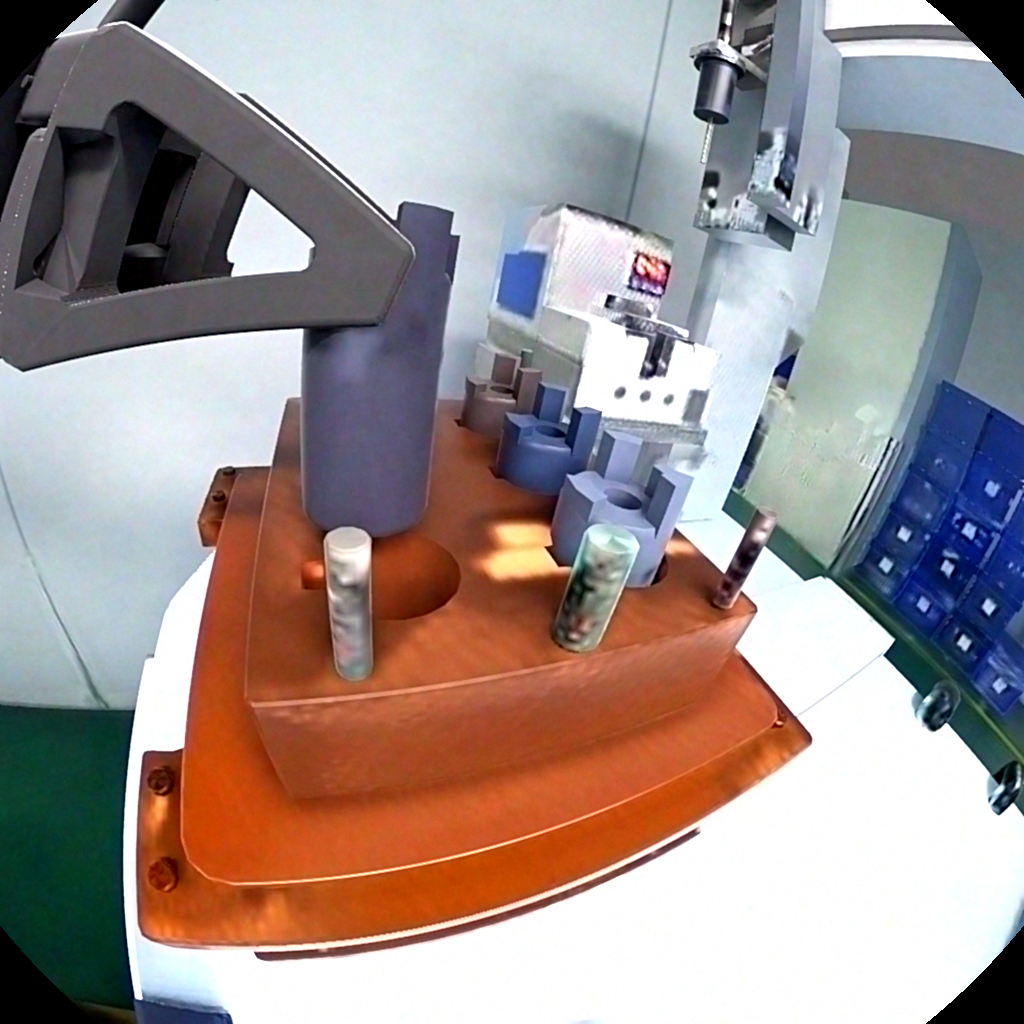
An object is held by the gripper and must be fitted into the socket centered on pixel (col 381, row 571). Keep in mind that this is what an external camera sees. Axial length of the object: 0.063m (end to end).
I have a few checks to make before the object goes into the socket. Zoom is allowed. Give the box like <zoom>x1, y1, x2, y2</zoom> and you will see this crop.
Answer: <zoom>60, 150, 660, 750</zoom>
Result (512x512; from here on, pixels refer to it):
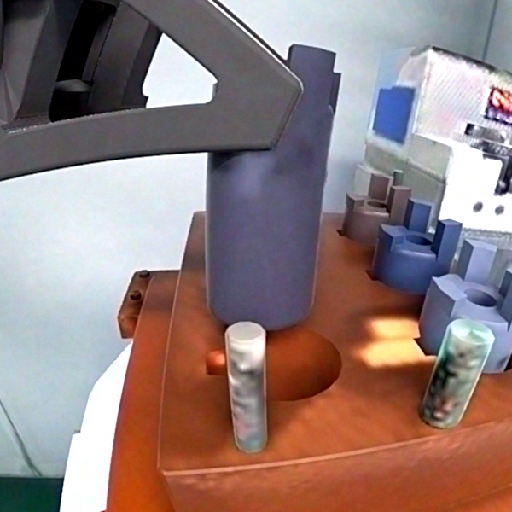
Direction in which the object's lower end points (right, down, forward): [-0.16, 0.88, 0.44]
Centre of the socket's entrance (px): (273, 359)
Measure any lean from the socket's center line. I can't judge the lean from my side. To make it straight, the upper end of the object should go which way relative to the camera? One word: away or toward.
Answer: toward
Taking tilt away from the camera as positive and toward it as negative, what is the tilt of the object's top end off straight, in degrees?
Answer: +4°
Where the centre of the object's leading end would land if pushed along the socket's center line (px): (259, 322)
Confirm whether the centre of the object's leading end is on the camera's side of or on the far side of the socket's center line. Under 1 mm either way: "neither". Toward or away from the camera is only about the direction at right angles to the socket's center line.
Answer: Far side
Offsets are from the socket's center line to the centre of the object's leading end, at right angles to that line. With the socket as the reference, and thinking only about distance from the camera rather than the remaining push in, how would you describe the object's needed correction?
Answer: Closer to the camera
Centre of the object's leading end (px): (260, 303)
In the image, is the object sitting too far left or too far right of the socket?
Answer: Left
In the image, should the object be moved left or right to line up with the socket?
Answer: Right
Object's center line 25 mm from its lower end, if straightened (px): (264, 212)
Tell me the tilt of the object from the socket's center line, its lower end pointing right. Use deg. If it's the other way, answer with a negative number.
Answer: 0
